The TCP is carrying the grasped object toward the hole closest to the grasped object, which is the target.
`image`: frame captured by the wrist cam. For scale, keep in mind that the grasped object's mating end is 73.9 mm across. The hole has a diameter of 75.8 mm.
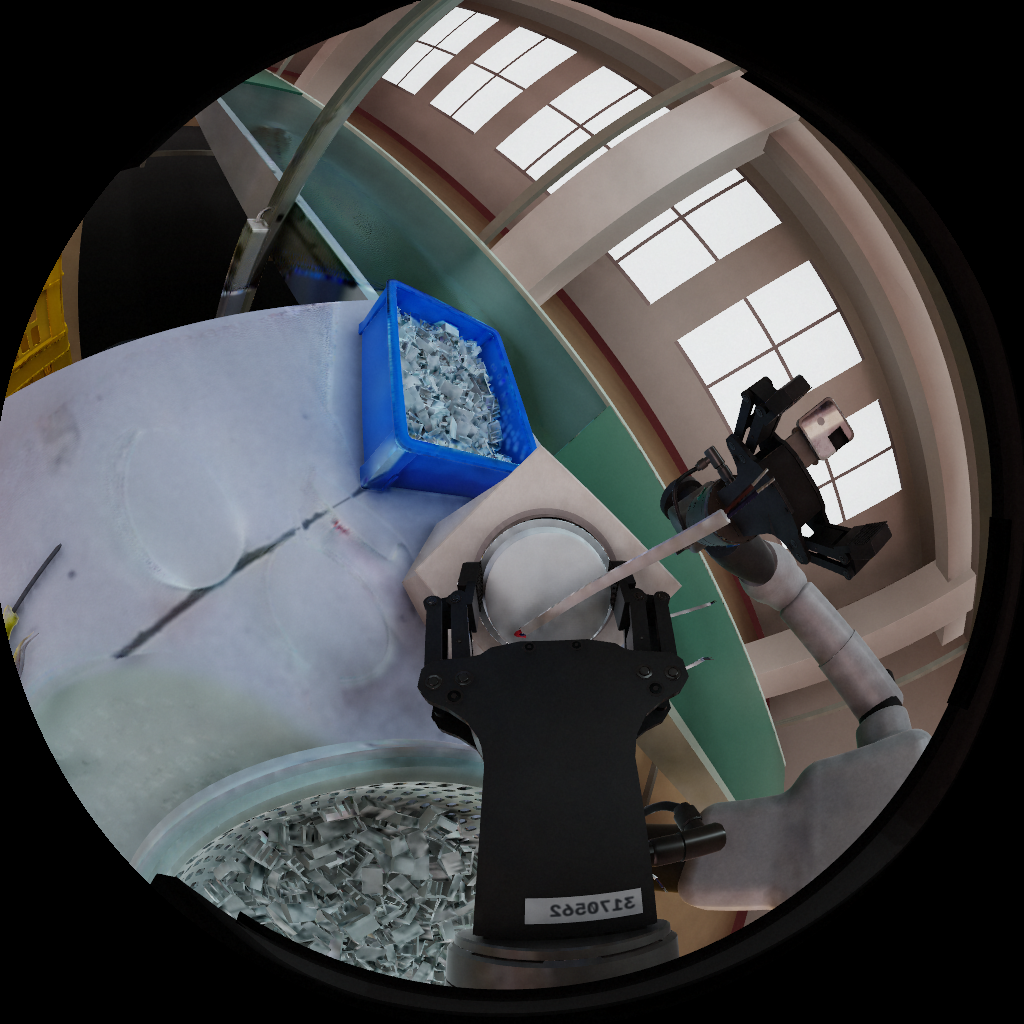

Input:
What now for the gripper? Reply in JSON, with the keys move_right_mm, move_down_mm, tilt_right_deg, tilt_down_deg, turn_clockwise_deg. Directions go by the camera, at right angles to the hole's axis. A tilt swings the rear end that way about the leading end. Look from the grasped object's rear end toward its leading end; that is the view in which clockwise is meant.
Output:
{"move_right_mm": -1.8, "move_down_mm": -3.0, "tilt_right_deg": -11, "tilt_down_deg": -4, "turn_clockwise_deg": 0}
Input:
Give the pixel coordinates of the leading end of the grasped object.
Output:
[545, 590]
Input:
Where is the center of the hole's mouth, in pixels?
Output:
[543, 583]
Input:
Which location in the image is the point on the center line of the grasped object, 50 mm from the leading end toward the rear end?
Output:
[555, 608]
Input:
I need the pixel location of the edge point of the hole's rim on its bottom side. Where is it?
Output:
[543, 651]
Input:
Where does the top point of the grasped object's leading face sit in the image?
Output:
[545, 518]
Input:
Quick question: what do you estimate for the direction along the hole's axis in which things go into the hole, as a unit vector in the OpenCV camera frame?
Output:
[0.20, 0.14, 0.97]
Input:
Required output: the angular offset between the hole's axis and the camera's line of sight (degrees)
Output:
7 degrees
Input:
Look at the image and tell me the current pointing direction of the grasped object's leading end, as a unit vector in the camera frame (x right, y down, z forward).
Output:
[0.01, 0.08, 1.00]
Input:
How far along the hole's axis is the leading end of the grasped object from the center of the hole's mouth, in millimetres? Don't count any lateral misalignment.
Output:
Hard to tell when looking along the axis: about 4 to 25 mm. A side view would settle it.
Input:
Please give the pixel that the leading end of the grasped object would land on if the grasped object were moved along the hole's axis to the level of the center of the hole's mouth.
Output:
[547, 588]
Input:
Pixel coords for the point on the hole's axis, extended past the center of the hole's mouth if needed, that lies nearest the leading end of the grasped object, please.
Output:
[541, 584]
